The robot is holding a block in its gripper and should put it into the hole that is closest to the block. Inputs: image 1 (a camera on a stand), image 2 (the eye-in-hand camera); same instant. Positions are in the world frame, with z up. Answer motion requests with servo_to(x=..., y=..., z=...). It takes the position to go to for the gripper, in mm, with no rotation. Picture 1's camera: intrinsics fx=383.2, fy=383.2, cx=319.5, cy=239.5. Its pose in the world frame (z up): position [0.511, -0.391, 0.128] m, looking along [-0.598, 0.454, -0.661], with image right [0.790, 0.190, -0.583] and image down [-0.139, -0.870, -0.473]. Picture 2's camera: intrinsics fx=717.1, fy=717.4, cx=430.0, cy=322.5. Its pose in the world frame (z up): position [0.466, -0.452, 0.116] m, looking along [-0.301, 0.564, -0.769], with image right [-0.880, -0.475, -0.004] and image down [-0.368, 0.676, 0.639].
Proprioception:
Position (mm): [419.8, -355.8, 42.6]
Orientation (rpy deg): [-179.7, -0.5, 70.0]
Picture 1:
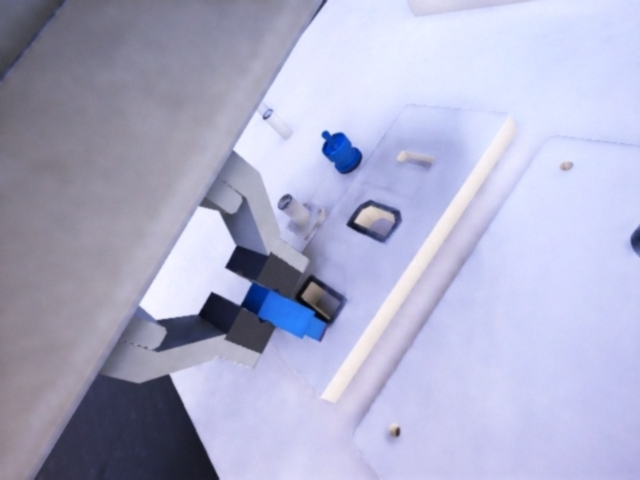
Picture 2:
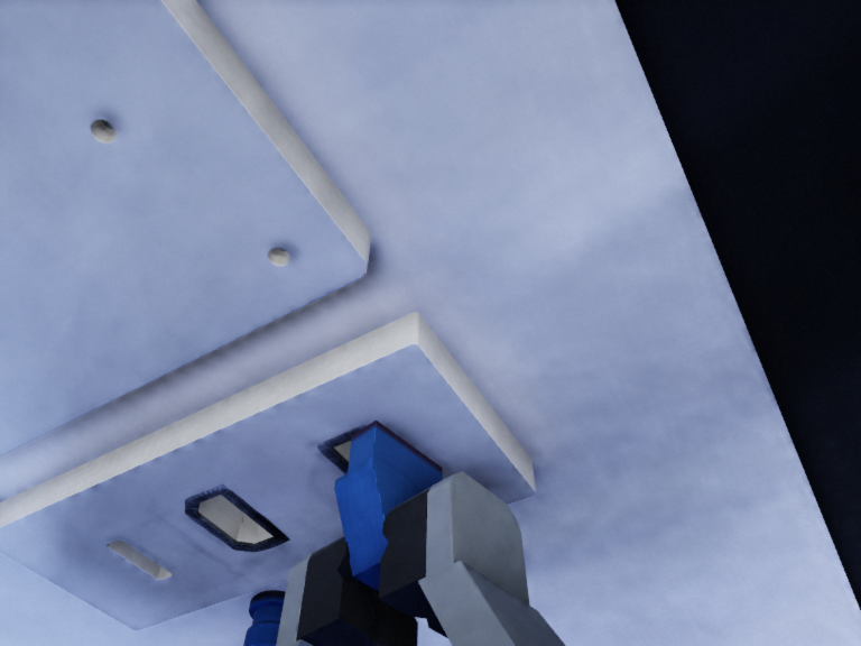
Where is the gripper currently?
[419.8, -355.8, 42.6]
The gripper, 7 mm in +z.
servo_to(x=419.8, y=-355.8, z=49.6)
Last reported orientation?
[-179.7, -0.5, 70.0]
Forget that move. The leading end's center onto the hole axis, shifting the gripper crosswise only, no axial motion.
servo_to(x=419.6, y=-344.5, z=42.6)
